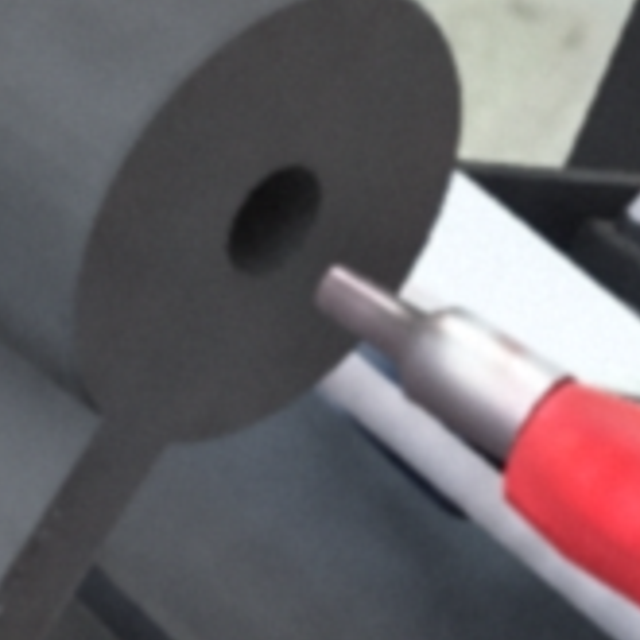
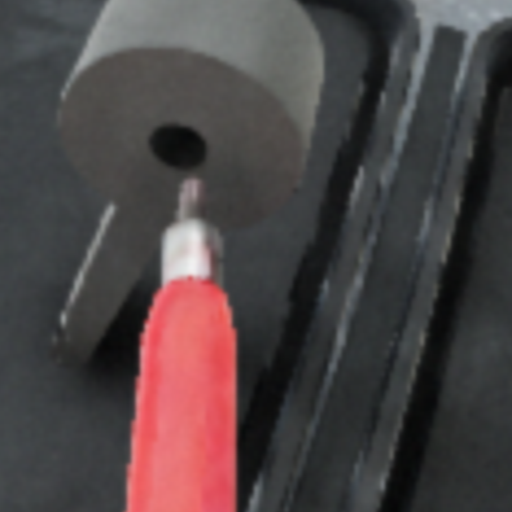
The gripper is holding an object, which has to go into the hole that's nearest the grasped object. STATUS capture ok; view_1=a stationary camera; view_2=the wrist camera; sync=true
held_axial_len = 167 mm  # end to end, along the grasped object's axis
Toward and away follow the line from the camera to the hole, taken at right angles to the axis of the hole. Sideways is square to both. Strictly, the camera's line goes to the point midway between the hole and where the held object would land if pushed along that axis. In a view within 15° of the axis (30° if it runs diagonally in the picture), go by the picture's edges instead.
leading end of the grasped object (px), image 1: (329, 286)
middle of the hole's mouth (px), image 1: (274, 220)
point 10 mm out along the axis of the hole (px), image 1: (385, 299)
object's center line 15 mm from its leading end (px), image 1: (524, 404)
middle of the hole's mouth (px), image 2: (178, 147)
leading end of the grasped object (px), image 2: (194, 185)
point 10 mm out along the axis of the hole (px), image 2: (159, 203)
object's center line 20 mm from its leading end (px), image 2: (190, 315)
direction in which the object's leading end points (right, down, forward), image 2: [0.04, -0.75, 0.66]
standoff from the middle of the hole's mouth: 3.5 mm
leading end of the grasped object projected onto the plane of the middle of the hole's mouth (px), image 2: (200, 166)
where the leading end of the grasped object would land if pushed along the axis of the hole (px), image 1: (291, 258)
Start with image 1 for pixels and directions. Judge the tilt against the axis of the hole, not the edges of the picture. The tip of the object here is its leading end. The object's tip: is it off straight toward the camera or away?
Toward, by 10.4°.
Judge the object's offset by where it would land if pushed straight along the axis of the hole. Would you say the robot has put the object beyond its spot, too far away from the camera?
Yes
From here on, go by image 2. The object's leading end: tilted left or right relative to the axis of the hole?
left
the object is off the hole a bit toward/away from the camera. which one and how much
away, 2.1 mm
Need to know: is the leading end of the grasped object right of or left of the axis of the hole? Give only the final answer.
right
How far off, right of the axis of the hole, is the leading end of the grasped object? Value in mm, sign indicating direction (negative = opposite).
+3.4
